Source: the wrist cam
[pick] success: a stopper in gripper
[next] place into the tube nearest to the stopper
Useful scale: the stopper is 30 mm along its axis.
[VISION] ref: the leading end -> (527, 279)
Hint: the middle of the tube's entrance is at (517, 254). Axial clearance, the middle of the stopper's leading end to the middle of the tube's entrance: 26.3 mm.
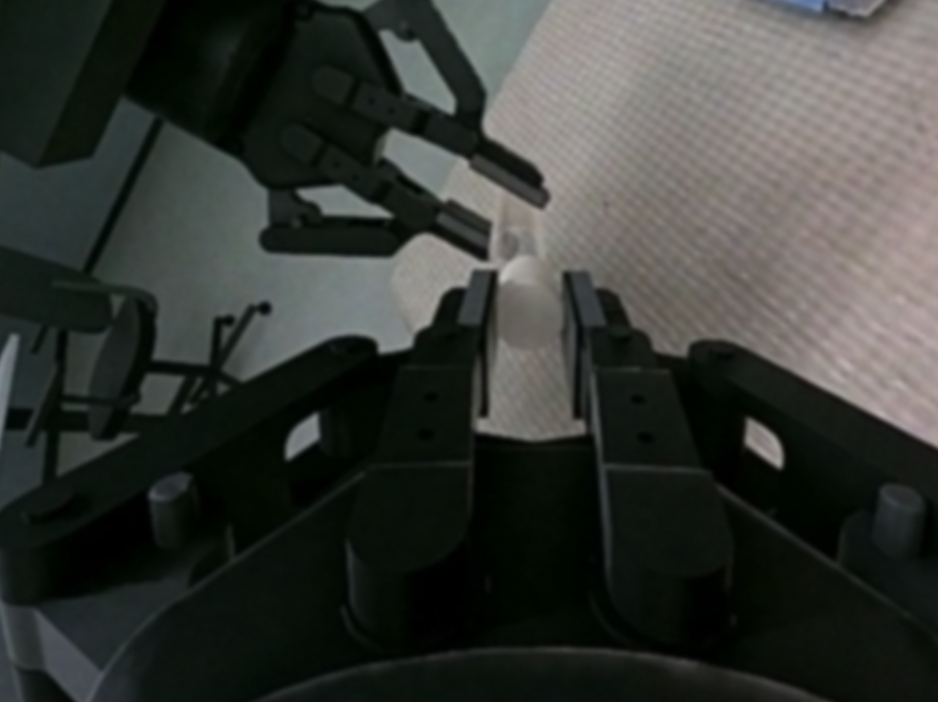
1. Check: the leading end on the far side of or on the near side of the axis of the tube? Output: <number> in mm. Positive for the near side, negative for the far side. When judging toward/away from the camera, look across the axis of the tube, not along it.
-0.2
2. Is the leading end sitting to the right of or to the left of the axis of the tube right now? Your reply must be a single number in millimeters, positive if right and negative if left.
+3.1
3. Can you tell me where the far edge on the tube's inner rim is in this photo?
(518, 278)
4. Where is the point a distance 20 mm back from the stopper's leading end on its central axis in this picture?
(528, 303)
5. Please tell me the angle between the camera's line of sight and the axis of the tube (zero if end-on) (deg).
17
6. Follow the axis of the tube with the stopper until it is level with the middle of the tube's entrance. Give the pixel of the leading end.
(526, 254)
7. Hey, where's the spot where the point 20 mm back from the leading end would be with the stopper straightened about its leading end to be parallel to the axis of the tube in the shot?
(529, 304)
